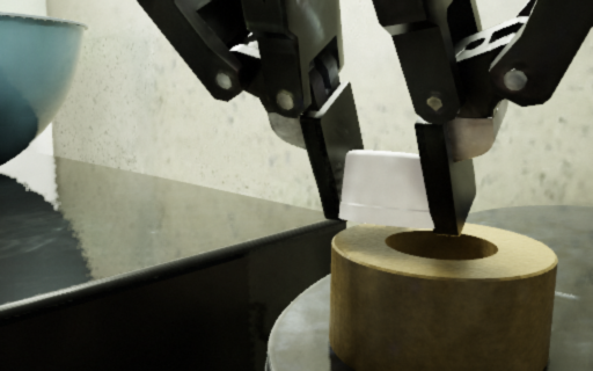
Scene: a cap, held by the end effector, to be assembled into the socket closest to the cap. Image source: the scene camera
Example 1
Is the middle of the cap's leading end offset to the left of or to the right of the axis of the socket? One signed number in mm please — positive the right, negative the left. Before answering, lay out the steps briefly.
Bottom at (388, 222), socket at (440, 244)
Gap along the axis ≈ 4.3 mm
Pushed straight in, it lands at (388, 237)
Its miss has a component of 52.6 px to the left
Scale that way ≈ 3.55 px/mm
Offset = 52.6 / 3.55 = 14.8 mm
=> -14.8
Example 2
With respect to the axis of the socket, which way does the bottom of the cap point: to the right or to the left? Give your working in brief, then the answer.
Bottom at (388, 222)
10 mm back along its center line: (391, 188)
If it were straight, that would be at (390, 188)
The difference has a component of 1.3 px to the right
At about 3.49 px/mm, that's 1.3 / 3.49 = 0.4 mm
Its upper end leans asin(0.4 / 10) = 2° that way, so its bottom points to the left
=> left
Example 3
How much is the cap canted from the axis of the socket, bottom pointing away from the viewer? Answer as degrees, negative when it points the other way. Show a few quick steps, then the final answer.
If it were straight, the cap would be seen about 77° from end-on
It's seen about 87° from end-on
Its upper end leans 87 - 77 = 10° away from the viewer, so its bottom points toward the viewer
=> -10
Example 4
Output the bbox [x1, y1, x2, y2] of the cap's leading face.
[339, 217, 439, 228]
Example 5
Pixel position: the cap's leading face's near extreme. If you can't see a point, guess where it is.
(386, 225)
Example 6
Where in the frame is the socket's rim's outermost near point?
(442, 259)
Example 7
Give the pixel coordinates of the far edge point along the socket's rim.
(439, 230)
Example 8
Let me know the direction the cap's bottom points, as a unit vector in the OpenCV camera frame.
[-0.09, 1.00, 0.01]
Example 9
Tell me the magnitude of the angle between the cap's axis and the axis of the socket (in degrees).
10 deg
